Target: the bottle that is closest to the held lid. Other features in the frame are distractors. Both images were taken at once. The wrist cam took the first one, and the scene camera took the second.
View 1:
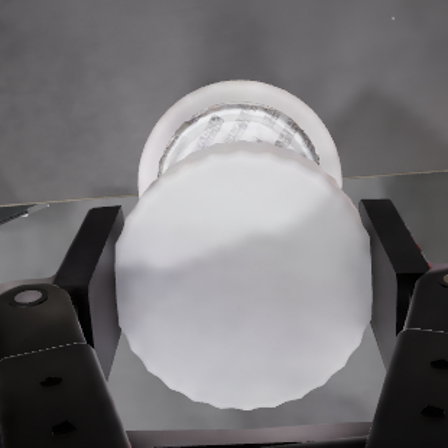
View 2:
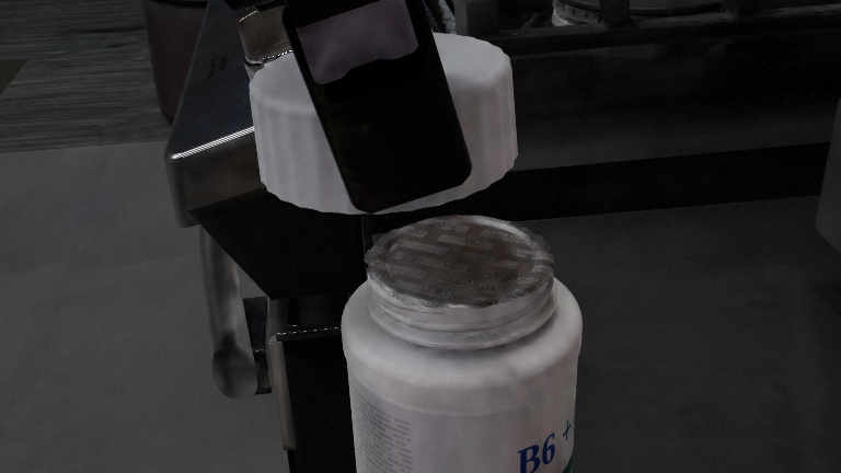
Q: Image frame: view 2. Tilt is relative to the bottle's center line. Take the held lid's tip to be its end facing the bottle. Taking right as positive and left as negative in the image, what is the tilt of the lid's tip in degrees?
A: 2.8°
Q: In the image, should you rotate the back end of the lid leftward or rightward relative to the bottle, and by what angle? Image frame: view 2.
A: Rightward, 2.8°
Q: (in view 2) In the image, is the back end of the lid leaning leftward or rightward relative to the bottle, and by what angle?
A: Leftward, 2.8°
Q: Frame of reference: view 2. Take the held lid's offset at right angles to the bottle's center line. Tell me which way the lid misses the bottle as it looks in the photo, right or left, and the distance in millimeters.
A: Left, 13.8 millimeters
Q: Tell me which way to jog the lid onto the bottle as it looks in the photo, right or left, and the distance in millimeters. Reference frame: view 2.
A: Right, 13.8 millimeters
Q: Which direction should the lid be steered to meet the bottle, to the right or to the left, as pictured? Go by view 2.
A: It should be steered to the right.
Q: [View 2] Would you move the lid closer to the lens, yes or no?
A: No
